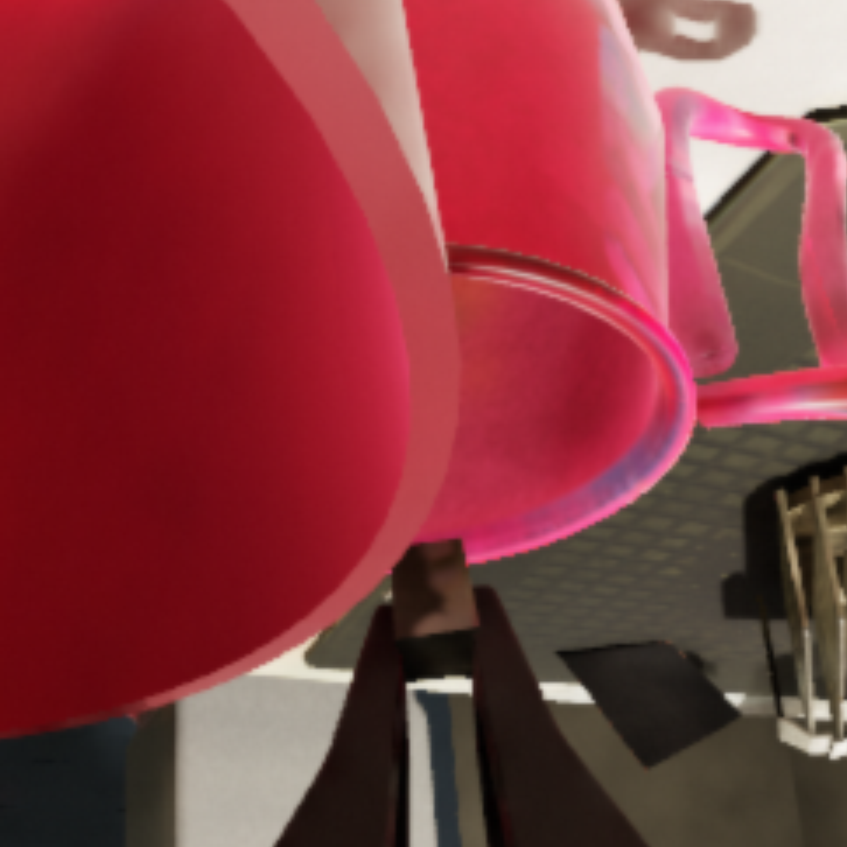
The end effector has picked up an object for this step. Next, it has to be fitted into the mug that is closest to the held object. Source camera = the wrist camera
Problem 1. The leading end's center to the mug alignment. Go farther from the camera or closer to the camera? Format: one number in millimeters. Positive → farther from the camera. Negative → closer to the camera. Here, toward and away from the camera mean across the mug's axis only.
5.4

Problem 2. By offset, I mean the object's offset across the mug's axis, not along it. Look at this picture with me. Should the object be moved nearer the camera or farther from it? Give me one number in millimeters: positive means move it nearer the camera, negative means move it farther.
-5.4 mm

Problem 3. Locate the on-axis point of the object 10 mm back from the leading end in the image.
(431,634)

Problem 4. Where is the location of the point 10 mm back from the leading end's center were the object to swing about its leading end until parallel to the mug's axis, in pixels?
(431,636)

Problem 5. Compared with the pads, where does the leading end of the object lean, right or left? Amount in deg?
Left, 1°

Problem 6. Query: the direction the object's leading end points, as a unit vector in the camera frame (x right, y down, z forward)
[-0.09, -0.92, 0.39]

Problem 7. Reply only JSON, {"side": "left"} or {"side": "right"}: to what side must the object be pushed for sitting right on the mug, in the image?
{"side": "left"}

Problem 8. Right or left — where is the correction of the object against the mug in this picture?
Left

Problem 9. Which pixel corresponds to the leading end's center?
(427,569)

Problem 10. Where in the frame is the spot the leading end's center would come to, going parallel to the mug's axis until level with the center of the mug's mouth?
(418,430)

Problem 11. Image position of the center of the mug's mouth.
(388,450)

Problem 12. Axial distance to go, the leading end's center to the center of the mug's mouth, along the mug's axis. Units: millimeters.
22.4 mm

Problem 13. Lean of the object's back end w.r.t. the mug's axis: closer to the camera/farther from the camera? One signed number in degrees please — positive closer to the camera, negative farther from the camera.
4
